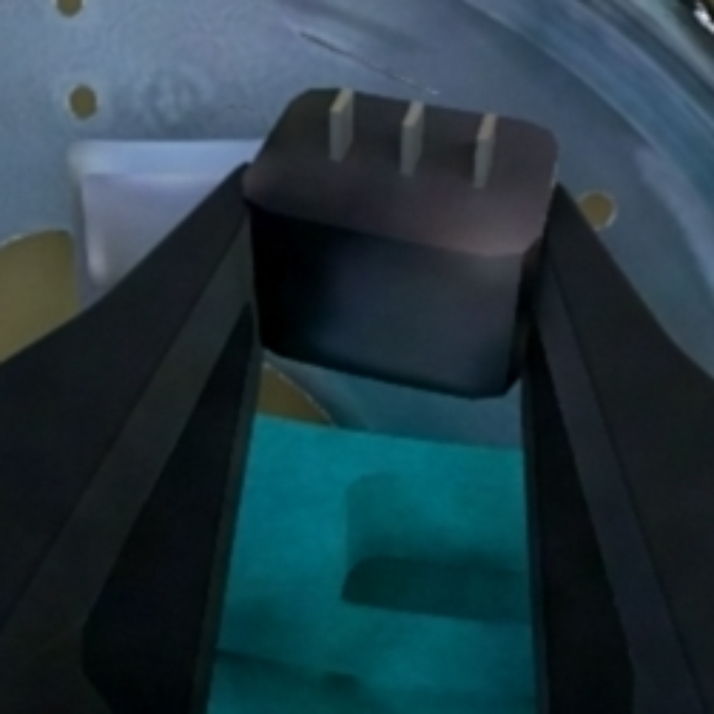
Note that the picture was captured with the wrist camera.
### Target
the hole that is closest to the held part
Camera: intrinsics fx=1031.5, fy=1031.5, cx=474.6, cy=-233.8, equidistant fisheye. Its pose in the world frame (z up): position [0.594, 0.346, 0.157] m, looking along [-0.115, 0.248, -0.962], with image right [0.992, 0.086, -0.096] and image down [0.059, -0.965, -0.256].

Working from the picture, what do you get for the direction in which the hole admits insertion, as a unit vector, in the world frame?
[0.00, -0.95, -0.31]

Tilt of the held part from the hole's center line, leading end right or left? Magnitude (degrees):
Left, 1°

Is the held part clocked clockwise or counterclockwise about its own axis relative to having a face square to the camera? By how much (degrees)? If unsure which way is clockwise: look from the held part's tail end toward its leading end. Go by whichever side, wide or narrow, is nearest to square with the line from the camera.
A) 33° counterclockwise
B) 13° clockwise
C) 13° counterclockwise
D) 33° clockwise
B

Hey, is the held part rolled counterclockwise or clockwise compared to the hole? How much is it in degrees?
Clockwise, 4°

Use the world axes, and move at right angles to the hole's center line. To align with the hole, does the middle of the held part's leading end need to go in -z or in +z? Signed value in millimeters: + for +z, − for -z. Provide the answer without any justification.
+8.4

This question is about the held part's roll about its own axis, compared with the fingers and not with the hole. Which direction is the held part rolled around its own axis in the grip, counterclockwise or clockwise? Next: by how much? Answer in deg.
Clockwise, 11°

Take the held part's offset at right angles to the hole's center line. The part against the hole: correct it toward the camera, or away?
toward the camera

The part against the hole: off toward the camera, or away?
away

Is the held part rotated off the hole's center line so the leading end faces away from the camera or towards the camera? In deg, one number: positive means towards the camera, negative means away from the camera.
-13

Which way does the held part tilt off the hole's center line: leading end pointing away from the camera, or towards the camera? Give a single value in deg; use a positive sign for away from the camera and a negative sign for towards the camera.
+13

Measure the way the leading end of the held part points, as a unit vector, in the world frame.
[-0.04, -0.85, -0.52]
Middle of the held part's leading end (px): (400, 310)
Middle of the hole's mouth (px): (465, 546)
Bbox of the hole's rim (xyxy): [309, 467, 600, 630]
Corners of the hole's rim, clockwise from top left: (353, 467), (600, 492), (598, 630), (309, 597)
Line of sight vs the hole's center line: 43°
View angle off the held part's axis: 43°
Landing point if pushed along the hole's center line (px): (395, 486)
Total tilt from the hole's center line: 13°
